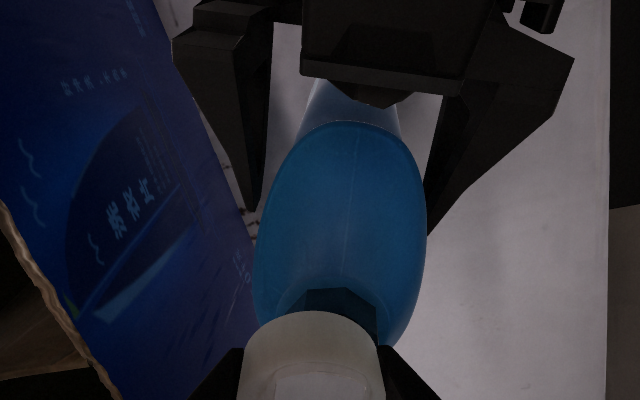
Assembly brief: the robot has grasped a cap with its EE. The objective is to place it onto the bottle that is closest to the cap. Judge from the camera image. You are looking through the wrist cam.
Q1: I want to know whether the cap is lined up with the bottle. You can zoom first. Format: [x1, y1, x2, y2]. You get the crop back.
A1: [170, 160, 410, 400]
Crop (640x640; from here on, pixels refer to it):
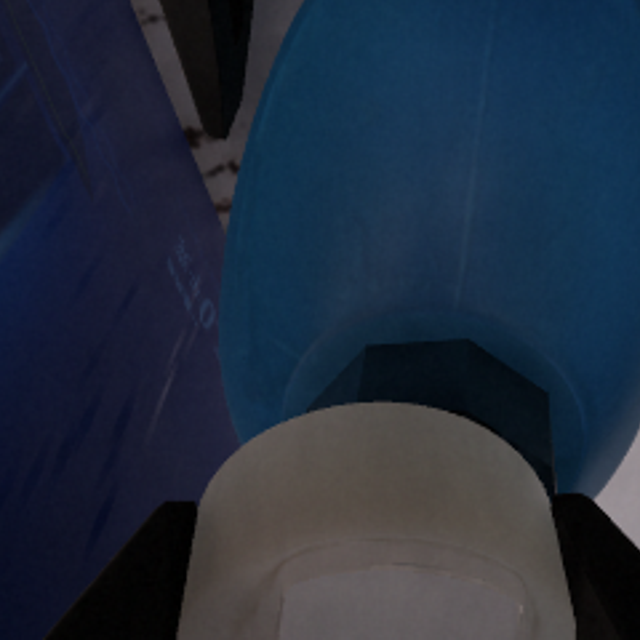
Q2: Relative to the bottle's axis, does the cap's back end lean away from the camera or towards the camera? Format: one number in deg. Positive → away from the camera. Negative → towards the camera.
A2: 1
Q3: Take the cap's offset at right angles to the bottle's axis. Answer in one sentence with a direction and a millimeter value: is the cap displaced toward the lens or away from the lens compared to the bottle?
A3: It is displaced 5 mm toward the lens.
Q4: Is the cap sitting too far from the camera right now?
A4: No
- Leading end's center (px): (374, 541)
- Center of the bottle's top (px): (427, 516)
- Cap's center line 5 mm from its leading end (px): (375, 587)
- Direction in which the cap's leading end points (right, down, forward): [-0.04, -0.45, 0.89]
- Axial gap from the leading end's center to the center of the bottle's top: 8 mm
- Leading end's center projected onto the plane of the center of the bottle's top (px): (382, 474)
